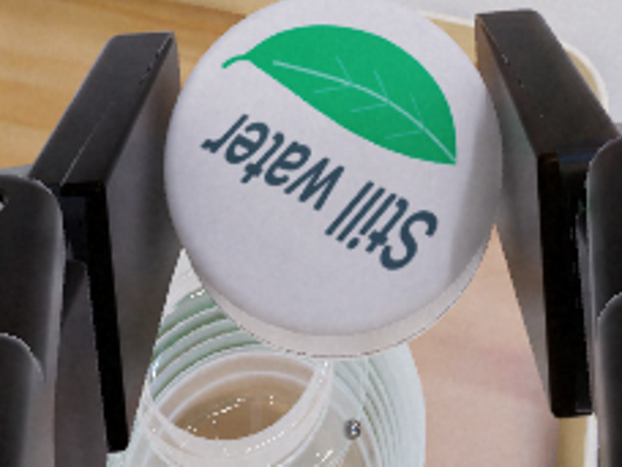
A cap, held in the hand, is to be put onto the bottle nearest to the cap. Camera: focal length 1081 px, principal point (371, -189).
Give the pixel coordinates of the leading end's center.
(337, 186)
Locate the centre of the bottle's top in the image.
(228, 334)
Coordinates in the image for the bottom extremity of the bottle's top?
(219, 460)
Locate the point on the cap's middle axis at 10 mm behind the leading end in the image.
(334, 161)
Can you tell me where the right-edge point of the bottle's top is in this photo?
(337, 335)
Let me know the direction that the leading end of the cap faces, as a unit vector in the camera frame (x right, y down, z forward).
[0.00, 0.53, 0.85]
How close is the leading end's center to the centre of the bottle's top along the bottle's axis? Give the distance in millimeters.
Can't tell exactly from nearly end-on: probably 20 to 36 mm. A look from the side would help.
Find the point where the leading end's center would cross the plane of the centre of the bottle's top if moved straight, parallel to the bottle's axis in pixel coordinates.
(328, 256)
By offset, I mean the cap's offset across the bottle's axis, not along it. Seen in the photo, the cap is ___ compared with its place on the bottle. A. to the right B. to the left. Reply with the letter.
A
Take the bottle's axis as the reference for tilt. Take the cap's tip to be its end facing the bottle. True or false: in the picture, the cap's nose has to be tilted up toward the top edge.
False
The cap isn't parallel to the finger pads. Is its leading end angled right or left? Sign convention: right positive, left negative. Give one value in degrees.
-1
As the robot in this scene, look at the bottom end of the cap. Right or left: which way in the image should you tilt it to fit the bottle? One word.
left
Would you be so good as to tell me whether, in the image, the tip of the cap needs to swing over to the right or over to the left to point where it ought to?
It needs to swing 4° over to the left.
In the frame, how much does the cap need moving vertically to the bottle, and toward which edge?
8.9 mm, toward the bottom edge
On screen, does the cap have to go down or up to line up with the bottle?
Down
